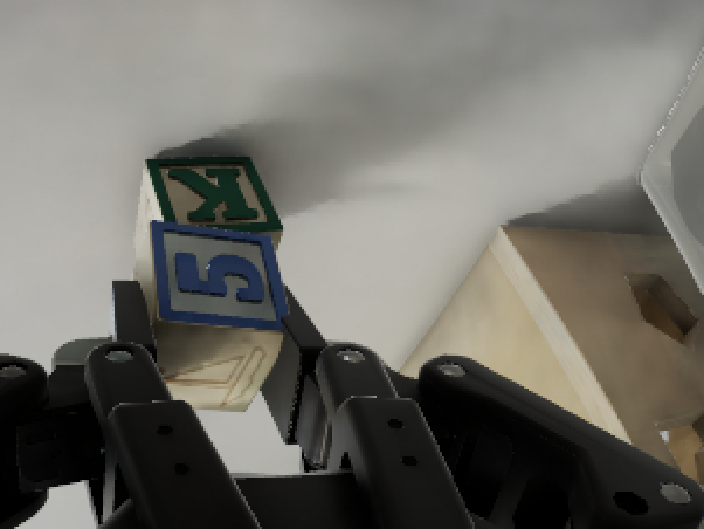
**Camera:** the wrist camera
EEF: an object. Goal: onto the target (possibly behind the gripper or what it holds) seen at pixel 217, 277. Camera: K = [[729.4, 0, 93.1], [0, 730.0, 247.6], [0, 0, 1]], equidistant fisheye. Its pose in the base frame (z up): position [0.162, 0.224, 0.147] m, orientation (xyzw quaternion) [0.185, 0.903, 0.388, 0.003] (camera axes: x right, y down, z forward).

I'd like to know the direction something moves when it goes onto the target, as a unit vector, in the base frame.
[0.00, 0.00, -1.00]
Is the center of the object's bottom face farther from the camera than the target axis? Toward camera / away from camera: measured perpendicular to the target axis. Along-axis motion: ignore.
No
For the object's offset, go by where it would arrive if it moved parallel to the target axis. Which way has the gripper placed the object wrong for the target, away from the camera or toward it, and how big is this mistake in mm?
Toward the camera, 7 mm.
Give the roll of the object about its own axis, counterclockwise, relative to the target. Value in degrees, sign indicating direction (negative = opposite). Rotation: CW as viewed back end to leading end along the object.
-7
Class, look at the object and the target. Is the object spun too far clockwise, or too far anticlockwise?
clockwise
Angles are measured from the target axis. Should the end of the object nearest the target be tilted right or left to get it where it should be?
left
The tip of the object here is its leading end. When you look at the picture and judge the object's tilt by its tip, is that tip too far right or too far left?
The tip is too far right.
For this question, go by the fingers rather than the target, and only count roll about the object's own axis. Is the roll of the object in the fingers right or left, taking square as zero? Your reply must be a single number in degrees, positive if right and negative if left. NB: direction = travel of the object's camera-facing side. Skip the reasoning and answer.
8
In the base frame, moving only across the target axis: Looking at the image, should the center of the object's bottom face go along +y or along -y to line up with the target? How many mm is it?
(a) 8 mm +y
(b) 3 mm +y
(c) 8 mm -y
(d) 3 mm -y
a
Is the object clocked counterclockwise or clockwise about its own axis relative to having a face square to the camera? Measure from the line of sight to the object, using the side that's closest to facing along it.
Clockwise
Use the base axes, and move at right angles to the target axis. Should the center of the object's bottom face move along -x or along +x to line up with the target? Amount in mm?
5 mm -x
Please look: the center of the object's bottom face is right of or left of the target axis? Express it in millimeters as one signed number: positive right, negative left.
-5
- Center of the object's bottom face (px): (193, 272)
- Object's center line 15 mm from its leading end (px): (199, 320)
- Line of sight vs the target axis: 50 deg
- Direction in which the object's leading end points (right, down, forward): [0.00, -0.71, 0.70]
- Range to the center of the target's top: 18.4 cm
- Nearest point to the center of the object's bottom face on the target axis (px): (219, 283)
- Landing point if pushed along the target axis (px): (191, 265)
